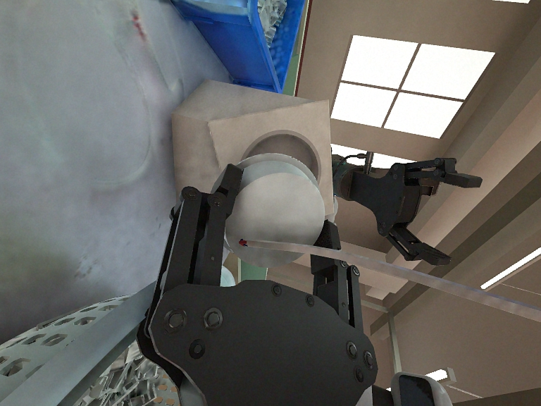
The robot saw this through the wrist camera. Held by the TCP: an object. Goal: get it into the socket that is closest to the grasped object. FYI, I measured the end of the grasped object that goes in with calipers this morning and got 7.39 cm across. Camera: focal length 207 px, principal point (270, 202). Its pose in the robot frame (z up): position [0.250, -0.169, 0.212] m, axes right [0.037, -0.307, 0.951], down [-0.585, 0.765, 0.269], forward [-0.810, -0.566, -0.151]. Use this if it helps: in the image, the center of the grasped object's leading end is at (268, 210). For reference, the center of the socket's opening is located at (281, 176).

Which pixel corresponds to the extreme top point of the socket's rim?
(282, 133)
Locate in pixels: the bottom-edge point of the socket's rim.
(281, 214)
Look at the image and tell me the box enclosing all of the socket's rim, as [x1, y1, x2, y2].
[241, 133, 318, 214]
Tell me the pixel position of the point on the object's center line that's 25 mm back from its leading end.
(281, 228)
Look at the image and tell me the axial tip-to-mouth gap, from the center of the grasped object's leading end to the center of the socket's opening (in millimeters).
58
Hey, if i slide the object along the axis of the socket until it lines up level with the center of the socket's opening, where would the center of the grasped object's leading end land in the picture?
(250, 186)
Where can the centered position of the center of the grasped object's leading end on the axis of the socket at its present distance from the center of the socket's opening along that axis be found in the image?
(310, 196)
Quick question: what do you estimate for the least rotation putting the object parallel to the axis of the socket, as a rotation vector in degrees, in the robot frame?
[1, 0, -1]
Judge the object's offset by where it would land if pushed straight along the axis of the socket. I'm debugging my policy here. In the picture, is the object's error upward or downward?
Downward
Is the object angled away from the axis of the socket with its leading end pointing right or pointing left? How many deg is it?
1 deg right
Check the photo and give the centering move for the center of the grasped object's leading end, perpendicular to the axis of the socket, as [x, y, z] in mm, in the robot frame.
[2.0, -19.3, 23.8]
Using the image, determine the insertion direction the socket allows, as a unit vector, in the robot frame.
[-0.54, -0.68, -0.50]
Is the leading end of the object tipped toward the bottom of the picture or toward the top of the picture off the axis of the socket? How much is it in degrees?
1 deg up
